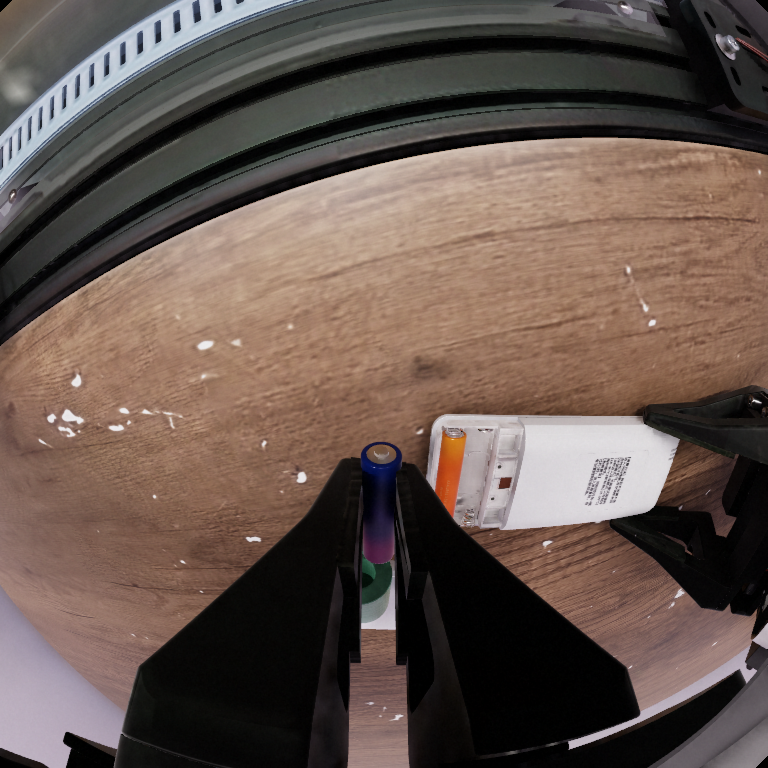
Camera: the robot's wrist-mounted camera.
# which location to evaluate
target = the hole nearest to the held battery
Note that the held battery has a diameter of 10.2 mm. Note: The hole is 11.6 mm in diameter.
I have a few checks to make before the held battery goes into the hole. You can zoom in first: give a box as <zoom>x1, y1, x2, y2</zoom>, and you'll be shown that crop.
<zoom>320, 470, 470, 620</zoom>
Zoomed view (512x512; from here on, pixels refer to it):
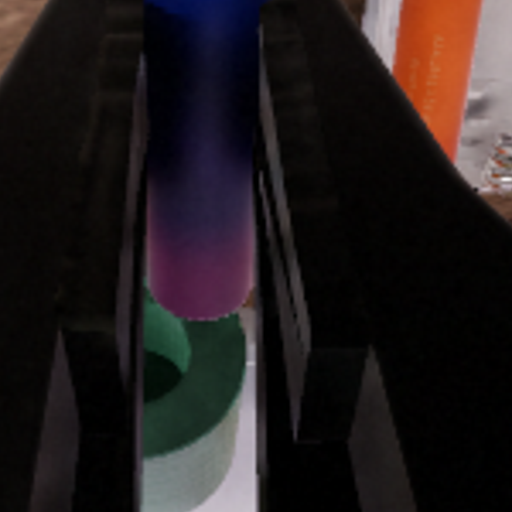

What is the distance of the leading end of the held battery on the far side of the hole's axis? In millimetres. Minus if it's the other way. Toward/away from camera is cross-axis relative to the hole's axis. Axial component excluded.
3.7

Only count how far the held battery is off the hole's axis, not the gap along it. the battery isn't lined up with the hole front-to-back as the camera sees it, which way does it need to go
forward, toward the camera

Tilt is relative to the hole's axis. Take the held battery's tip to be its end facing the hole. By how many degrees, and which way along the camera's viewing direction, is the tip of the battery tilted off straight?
12° toward the camera

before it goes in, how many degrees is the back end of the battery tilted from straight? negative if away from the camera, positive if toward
-12°

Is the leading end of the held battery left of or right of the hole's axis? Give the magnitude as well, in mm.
right, 7.0 mm

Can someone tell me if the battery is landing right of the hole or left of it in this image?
It's landing right of it.
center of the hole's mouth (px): (131, 351)
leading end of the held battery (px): (199, 280)
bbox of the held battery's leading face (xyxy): [145, 237, 253, 324]
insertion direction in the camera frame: [-0.02, 0.74, 0.68]
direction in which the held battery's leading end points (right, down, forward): [-0.03, 0.86, 0.51]
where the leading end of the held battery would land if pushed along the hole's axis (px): (198, 315)
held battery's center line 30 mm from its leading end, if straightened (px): (203, 137)
